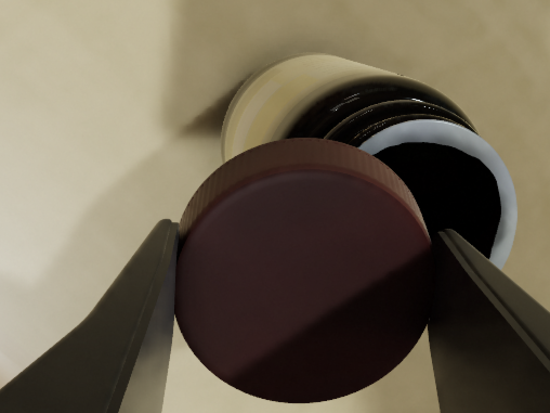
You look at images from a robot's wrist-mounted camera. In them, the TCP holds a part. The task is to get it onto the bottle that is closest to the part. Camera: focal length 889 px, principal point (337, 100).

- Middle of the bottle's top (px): (423, 223)
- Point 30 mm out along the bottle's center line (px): (498, 277)
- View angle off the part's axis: 28 degrees
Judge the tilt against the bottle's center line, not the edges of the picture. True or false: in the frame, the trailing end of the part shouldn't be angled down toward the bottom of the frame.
True
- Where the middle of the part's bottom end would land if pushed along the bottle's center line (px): (295, 246)
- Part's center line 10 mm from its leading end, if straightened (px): (317, 275)
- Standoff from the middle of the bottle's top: 0.0052 m
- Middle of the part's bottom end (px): (302, 255)
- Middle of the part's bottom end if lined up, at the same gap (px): (434, 230)
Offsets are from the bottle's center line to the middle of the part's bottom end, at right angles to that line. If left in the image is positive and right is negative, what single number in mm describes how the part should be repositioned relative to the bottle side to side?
-22.7 mm
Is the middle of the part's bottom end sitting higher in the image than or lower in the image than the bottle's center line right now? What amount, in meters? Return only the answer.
0.0025 m lower
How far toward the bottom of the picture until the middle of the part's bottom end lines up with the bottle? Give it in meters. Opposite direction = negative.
-0.0025
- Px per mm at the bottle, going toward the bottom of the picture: 5.6
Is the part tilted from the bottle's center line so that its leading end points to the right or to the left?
Right
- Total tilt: 14 degrees
